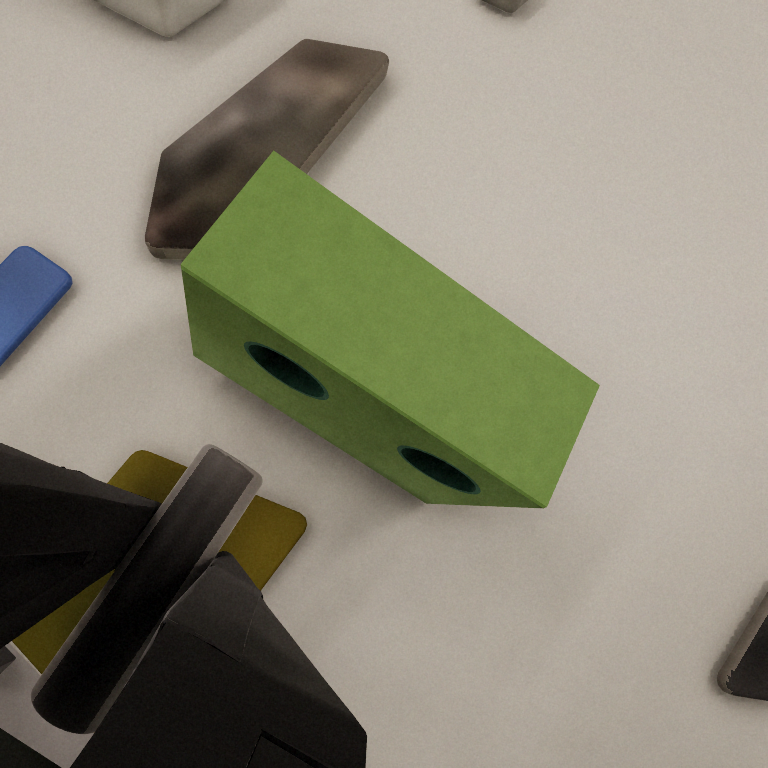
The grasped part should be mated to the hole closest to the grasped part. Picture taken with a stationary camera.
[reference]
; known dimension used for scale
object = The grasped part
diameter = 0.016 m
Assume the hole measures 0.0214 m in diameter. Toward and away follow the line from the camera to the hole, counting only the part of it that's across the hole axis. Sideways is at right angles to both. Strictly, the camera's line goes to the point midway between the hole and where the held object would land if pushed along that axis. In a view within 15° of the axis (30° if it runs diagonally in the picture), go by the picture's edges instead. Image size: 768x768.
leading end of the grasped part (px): [236, 459]
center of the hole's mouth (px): [286, 372]
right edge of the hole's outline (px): [323, 396]
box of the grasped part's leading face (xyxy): [207, 440, 266, 477]
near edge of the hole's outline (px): [292, 361]
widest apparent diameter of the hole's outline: 90 px
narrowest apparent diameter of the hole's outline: 22 px
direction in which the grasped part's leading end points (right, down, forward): [0.50, -0.82, 0.29]
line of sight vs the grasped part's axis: 88 deg
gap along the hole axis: 23.6 mm
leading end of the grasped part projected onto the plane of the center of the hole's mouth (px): [291, 376]
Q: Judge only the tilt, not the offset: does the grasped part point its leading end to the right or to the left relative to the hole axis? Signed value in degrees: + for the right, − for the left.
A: 0
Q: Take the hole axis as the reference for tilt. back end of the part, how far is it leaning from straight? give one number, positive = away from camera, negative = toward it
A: +2°
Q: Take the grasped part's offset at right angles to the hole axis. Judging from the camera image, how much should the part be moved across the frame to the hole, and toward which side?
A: 1.7 mm toward the left
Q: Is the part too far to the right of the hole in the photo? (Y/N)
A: Y
